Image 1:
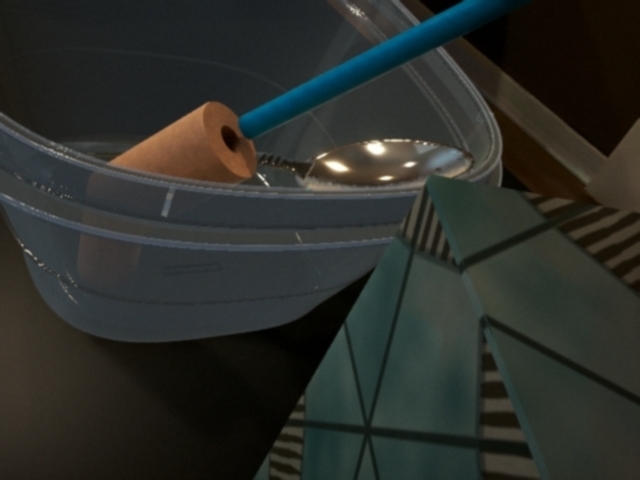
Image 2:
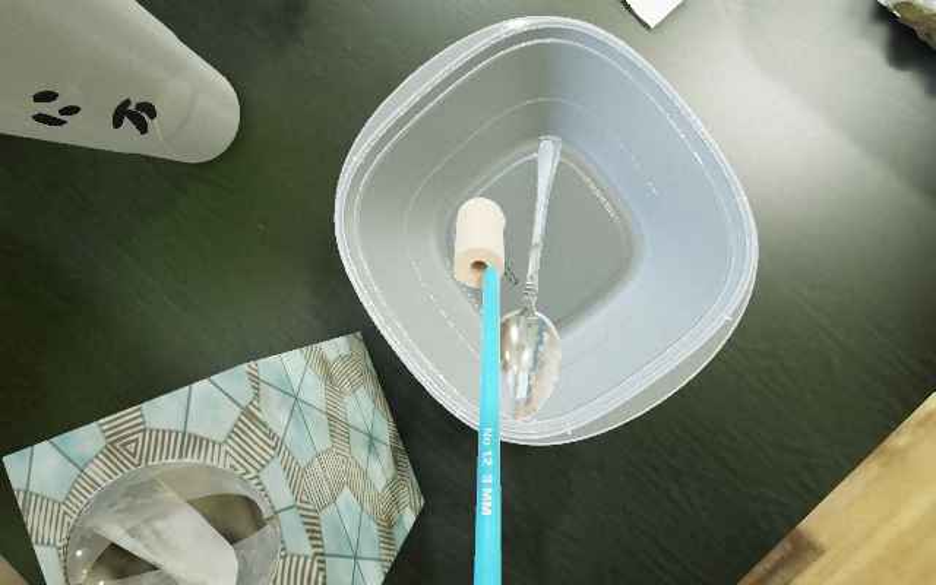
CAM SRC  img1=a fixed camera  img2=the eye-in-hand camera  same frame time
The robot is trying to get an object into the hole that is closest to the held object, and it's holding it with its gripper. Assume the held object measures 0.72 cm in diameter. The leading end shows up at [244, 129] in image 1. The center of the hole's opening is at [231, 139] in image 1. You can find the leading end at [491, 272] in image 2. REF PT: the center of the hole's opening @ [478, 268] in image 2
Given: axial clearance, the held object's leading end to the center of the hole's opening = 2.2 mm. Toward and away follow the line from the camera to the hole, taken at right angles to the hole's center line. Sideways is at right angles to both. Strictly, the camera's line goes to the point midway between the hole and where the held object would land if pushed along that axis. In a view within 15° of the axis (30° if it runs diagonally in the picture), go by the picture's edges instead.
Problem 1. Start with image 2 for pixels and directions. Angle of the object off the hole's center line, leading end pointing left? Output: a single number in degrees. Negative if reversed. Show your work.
Leading end at [491, 272]
50 mm back along its center line: [490, 352]
If it were straight, that would be at [492, 348]
The difference has a component of 1.7 px left
At about 2.58 px/mm, that's 1.7 / 2.58 = 0.7 mm
Its back end leans asin(0.7 / 50) = 1° that way, so its leading end points right
=> -1
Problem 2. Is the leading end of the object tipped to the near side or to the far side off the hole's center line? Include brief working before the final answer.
If it were straight, the object would be seen about 36° from end-on
It's seen about 38° from end-on
Its back end leans 38 - 36 = 2° to the far side, so its leading end points to the near side
=> Near side
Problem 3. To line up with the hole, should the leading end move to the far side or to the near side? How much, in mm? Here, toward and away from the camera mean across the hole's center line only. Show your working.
Image 2: leading end at [491, 272], hole at [478, 268]
Image 1: leading end at [244, 129], hole at [231, 139]
Let g be the gap along the axis, d the offset away from image 2's camera, and s the offset to the right in image 2
s ≈ 5.7 mm
In image 2 it looks 1.7 mm out along the axis: 0.59 g + 0.81 d - 0.02 s = 1.7
In image 1 it looks 4.6 mm out along the axis: 0.88 g + 0.1 d + 0.46 s = 4.6
Solving: g = 2.2 mm, d = 0.7 mm
=> 0.7 mm to the near side
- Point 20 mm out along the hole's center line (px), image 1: [289, 106]
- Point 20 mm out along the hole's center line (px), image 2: [478, 295]
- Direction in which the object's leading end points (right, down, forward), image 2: [0.04, -0.65, 0.76]
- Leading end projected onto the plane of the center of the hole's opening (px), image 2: [491, 269]
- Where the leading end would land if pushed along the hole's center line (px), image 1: [238, 132]
